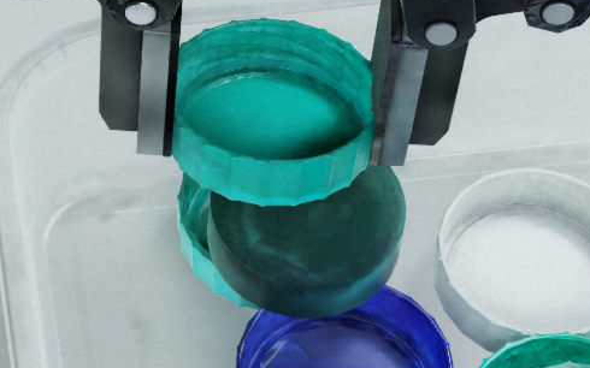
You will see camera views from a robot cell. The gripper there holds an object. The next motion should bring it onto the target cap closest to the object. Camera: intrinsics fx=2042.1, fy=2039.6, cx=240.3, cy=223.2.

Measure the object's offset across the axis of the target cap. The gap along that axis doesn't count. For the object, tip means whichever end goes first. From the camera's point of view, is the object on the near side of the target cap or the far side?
The far side.
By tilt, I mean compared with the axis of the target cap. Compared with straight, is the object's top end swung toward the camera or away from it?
The top end is swung away from the camera.
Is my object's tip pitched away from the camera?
No.
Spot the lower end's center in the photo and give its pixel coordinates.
(267, 135)
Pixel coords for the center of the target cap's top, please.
(308, 203)
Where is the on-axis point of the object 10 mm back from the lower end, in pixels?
(272, 95)
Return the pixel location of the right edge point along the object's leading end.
(374, 148)
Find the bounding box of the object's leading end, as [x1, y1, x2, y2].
[162, 66, 373, 210]
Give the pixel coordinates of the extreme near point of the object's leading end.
(257, 210)
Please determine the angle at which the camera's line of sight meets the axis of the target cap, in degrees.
35°
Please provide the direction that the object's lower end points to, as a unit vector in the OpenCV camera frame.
[-0.07, 0.70, 0.71]
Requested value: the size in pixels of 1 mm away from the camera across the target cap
4.3
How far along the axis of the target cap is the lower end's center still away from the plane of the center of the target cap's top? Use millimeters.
13.3 mm
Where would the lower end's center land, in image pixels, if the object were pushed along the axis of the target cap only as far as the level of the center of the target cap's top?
(263, 177)
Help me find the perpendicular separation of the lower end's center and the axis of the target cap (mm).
10.4 mm
